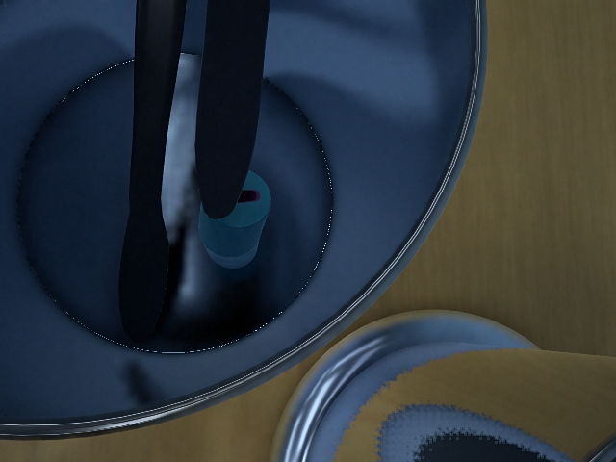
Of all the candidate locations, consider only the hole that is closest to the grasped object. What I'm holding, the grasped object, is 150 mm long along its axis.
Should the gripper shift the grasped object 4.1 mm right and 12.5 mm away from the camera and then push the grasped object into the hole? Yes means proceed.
No. Swing the grasped object's tail end 3° right and 3° towards the camera, pivoting on its leading end. Then make that move, and slide it straight in.
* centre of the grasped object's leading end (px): (218,214)
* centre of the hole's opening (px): (237,196)
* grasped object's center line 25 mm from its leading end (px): (223,159)
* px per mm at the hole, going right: 3.4
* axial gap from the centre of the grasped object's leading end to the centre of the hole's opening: 10.3 mm
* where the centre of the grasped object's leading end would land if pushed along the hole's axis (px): (215,230)
